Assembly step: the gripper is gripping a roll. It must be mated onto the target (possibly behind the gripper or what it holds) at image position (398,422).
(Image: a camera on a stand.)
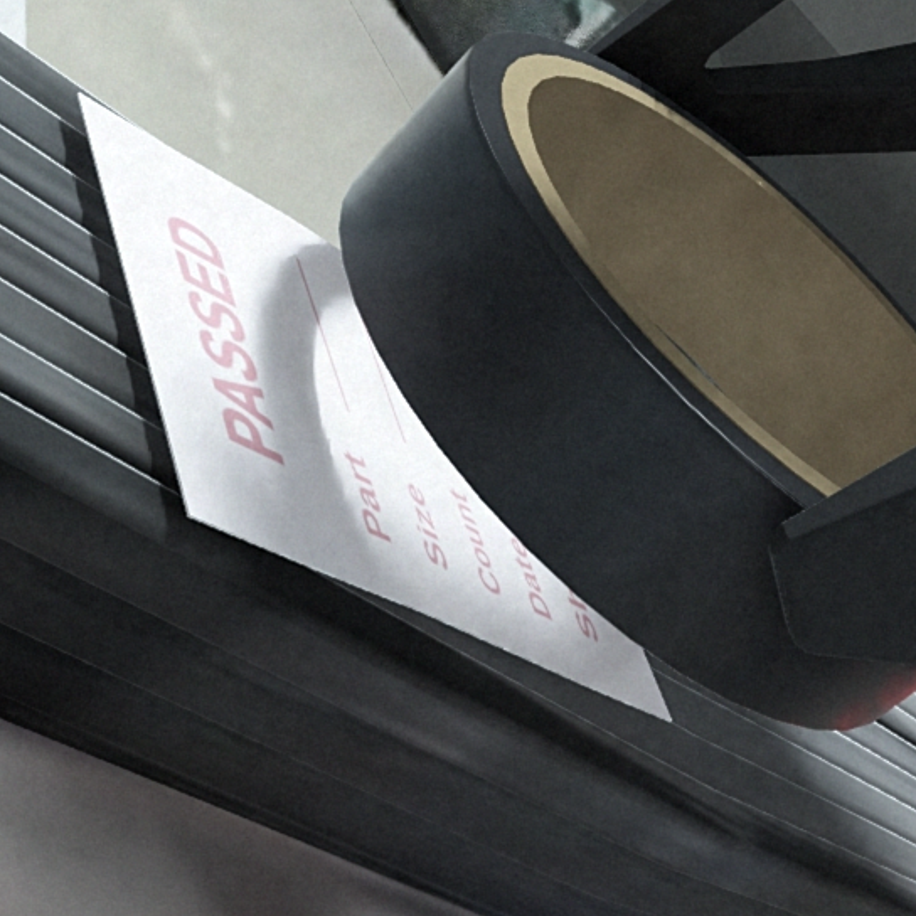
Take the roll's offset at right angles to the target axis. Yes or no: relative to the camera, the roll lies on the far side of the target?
Yes
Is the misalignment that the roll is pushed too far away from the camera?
Yes
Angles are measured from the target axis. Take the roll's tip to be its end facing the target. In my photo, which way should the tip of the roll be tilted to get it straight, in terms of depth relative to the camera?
Toward the camera
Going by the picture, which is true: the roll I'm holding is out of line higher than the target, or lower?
lower
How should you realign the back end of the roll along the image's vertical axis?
Tilt it down
